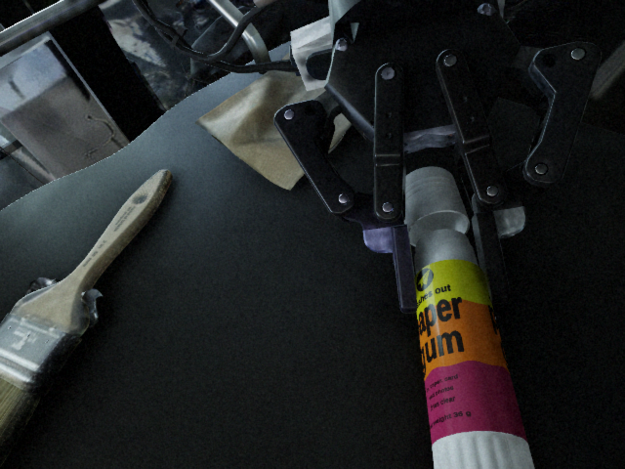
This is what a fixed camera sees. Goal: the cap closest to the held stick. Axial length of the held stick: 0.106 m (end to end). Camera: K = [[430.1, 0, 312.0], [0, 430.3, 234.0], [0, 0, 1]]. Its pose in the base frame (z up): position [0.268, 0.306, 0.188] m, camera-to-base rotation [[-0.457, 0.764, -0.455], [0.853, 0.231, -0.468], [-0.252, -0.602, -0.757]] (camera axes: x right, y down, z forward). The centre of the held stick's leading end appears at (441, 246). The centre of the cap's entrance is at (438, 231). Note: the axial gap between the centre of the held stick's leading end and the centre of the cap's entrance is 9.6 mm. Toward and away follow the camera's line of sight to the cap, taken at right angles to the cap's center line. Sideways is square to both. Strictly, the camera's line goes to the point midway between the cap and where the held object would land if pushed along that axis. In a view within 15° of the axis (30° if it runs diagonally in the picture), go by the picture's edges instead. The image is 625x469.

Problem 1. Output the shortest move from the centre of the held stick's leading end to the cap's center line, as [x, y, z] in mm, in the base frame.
[-0.2, 0.3, -0.5]

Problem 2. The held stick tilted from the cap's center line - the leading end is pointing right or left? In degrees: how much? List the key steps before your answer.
Leading end at (441, 246)
50 mm back along its center line: (459, 342)
If it were straight, that would be at (471, 346)
The difference has a component of 10.1 px left
At about 2.64 px/mm, that's 10.1 / 2.64 = 3.8 mm
Its rear end leans asin(3.8 / 50) = 4° that way, so its leading end points right
=> Right, 4°

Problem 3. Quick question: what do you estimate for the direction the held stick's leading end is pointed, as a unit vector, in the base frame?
[-0.90, -0.43, -0.10]

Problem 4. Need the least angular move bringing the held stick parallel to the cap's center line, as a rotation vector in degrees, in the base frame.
[-3, 5, 5]

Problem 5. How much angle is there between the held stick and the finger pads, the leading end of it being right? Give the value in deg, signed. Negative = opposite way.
0

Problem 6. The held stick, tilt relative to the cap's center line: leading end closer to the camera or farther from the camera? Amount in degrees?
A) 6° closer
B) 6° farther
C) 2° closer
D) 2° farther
B
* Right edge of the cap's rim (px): (467, 222)
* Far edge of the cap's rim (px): (442, 246)
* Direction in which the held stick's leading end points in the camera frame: [0.07, -0.73, 0.68]
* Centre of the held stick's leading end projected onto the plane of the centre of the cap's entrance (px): (437, 230)
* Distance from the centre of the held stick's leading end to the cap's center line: 0.6 mm
